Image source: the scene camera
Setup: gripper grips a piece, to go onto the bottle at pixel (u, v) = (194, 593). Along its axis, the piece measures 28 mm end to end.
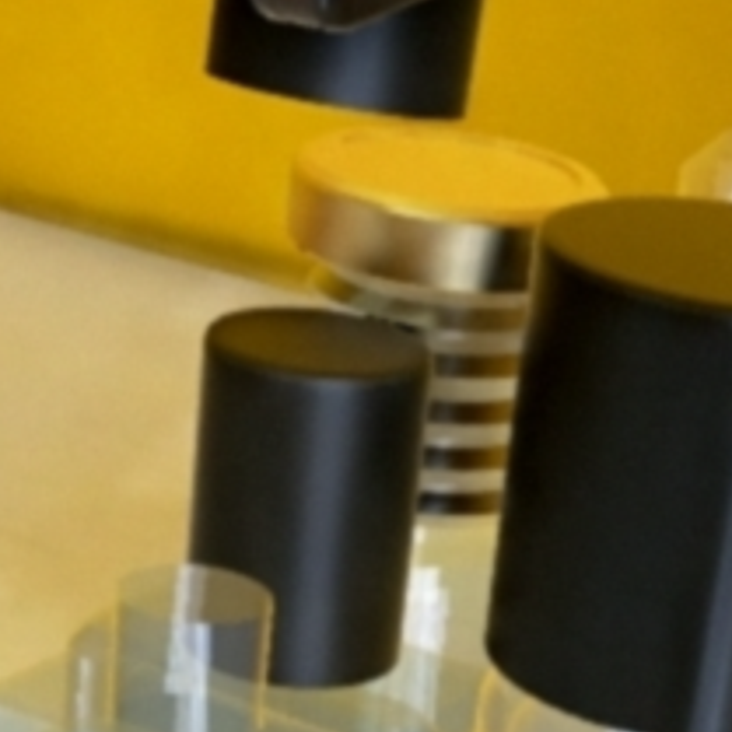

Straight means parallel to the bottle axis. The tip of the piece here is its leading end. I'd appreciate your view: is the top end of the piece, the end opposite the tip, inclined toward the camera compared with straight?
No

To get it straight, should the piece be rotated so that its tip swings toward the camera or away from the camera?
Away from the camera

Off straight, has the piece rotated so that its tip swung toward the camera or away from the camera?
Toward the camera

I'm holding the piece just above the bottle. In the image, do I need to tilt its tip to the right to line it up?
Yes

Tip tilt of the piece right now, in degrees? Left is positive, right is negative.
+3°

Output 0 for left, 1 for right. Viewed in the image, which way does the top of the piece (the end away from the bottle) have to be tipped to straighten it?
0

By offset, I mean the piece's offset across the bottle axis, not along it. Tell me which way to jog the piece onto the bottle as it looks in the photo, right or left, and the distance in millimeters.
Left, 7.4 millimeters

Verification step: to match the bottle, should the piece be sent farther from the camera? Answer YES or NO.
YES

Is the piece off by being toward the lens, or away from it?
Toward the lens, 3.8 mm.
